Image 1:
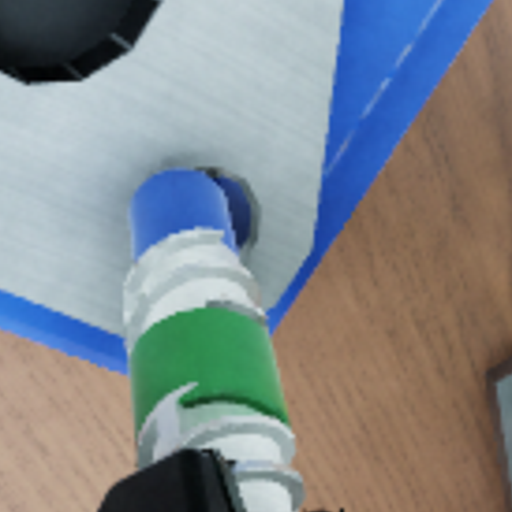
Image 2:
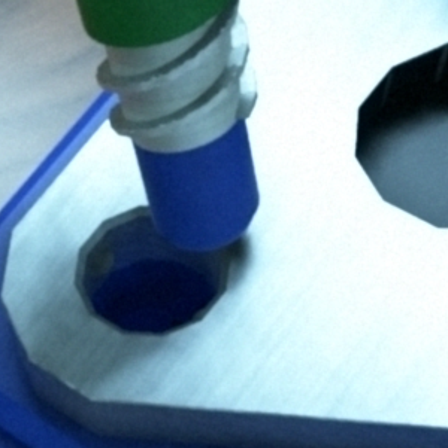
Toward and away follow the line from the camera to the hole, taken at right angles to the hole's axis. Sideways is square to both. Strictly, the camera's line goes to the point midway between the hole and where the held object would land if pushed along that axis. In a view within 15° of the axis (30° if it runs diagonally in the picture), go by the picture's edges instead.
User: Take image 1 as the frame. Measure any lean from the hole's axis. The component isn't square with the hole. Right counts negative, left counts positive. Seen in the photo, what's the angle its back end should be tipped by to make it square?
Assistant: -20°
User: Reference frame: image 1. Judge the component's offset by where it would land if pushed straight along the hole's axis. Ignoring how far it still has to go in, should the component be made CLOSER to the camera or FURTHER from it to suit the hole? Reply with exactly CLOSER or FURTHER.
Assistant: FURTHER
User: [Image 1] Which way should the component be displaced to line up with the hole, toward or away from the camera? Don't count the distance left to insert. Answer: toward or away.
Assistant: away
